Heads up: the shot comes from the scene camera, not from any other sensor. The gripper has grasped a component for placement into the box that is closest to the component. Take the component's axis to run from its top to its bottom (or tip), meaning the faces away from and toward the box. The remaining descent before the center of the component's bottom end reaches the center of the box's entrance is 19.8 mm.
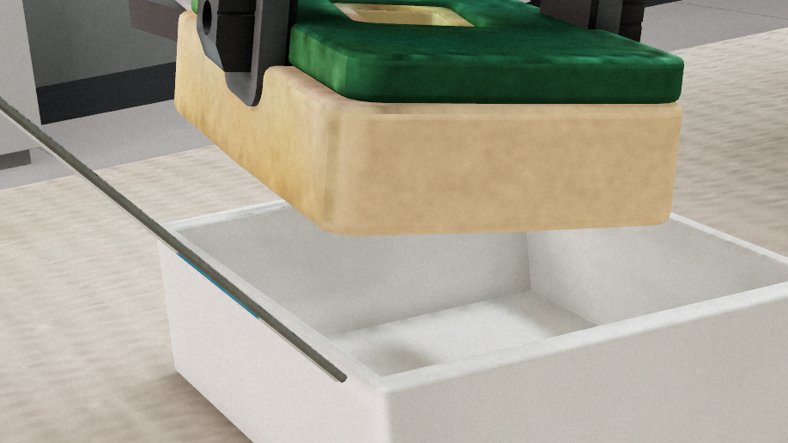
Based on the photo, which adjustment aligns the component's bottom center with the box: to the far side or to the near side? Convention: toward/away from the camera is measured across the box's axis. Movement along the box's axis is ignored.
Far side
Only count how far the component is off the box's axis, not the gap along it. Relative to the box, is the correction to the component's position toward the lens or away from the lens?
Away from the lens
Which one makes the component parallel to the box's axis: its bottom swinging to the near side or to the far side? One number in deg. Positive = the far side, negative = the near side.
1
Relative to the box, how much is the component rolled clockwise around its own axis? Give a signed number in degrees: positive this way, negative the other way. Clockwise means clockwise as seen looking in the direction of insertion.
1
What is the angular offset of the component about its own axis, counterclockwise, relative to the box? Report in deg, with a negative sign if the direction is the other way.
-1
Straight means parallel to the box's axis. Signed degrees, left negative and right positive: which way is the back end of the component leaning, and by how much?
+10°
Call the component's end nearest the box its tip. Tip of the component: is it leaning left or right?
Left.
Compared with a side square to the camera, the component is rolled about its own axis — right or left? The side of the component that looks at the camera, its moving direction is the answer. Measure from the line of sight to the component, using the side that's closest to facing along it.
Right
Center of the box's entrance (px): [460, 247]
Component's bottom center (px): [402, 162]
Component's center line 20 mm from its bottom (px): [410, 62]
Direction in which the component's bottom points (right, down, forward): [-0.07, 0.97, 0.24]
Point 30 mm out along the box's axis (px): [445, 102]
